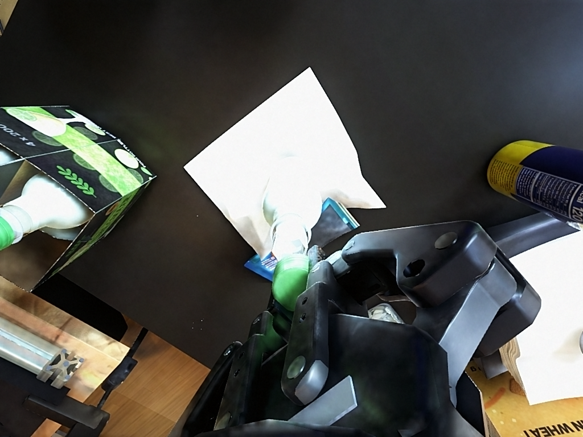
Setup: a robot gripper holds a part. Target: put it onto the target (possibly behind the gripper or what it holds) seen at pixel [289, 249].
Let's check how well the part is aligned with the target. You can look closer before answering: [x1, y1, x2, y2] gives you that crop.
[260, 210, 380, 330]
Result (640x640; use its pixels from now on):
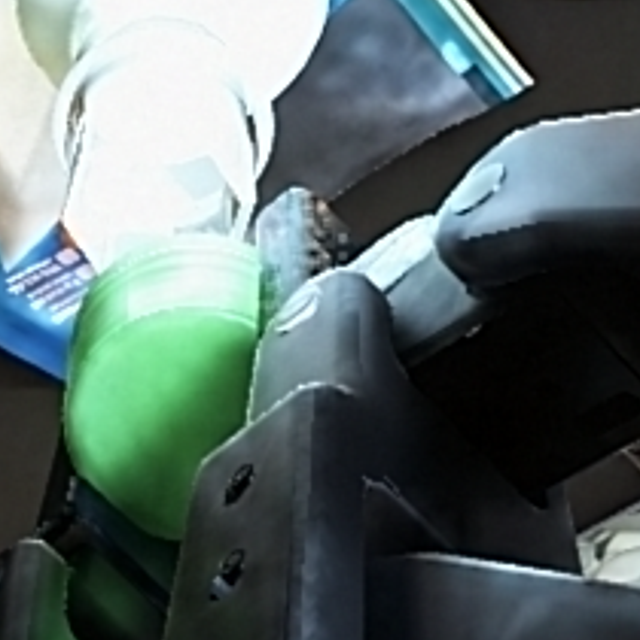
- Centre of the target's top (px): (158, 210)
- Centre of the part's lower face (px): (194, 347)
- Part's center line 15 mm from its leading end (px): (196, 418)
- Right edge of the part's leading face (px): (318, 349)
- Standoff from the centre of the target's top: 9 mm
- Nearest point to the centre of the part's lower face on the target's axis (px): (156, 256)
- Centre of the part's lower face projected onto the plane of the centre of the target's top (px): (194, 297)

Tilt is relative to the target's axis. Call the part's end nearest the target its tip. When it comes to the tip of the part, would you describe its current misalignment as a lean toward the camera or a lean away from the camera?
Away

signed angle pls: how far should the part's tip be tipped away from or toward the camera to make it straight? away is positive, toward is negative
-9°

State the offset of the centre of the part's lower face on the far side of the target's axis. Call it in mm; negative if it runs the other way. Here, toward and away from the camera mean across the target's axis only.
11

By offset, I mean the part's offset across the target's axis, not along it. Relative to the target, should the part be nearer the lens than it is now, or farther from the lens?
Nearer
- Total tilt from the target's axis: 9°
